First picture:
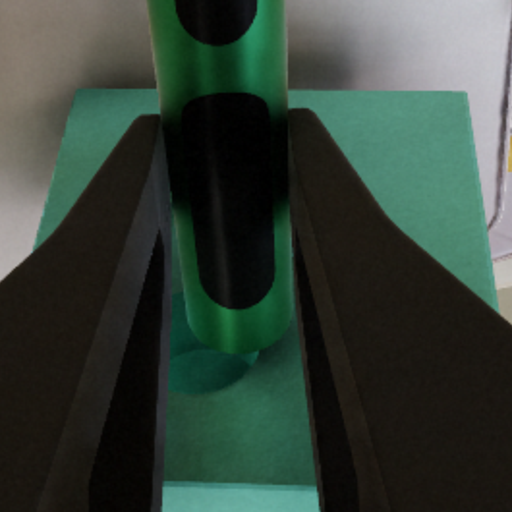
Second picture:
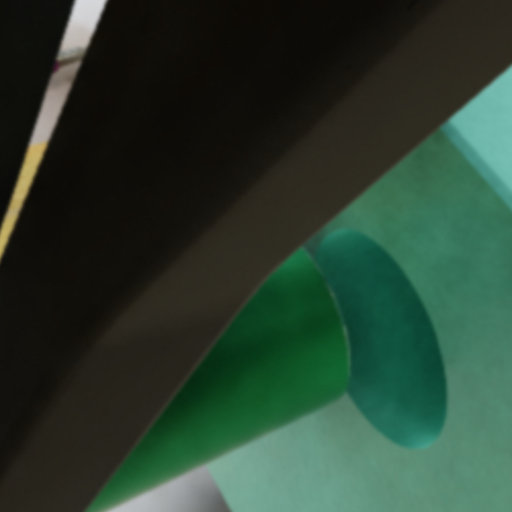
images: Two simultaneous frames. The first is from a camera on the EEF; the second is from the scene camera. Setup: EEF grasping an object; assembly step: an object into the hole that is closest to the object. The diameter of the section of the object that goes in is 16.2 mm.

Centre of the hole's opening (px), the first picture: x=197, y=339
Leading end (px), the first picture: x=240, y=313
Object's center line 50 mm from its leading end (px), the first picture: x=220, y=52
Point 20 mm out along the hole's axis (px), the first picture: x=187, y=252
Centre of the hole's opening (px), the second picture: x=374, y=339
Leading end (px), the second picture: x=305, y=314
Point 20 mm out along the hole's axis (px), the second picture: x=150, y=438
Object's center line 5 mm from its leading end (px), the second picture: x=255, y=335
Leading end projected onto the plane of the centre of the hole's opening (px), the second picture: x=327, y=305
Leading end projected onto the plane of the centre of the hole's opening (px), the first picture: x=240, y=323

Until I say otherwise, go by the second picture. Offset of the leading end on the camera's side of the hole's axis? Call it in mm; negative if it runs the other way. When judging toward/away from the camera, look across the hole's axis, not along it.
-5.7

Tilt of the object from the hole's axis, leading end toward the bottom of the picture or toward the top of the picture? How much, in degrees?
0°

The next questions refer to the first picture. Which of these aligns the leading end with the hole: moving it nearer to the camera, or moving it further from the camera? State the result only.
Nearer

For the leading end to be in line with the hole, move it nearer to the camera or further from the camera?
Nearer
